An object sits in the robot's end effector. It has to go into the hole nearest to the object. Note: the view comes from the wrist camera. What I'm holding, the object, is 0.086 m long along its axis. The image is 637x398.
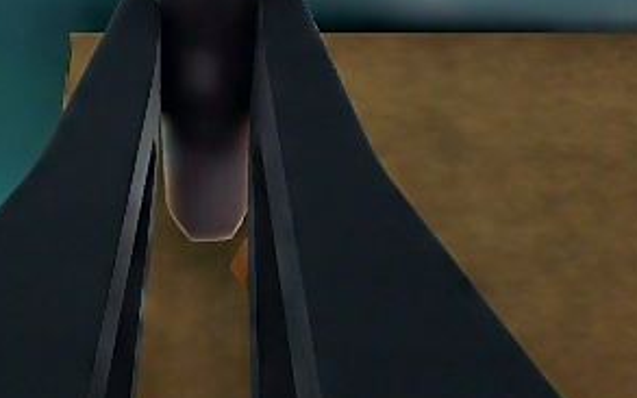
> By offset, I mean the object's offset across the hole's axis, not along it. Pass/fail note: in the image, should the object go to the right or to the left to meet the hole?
To the right
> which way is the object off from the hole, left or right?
left
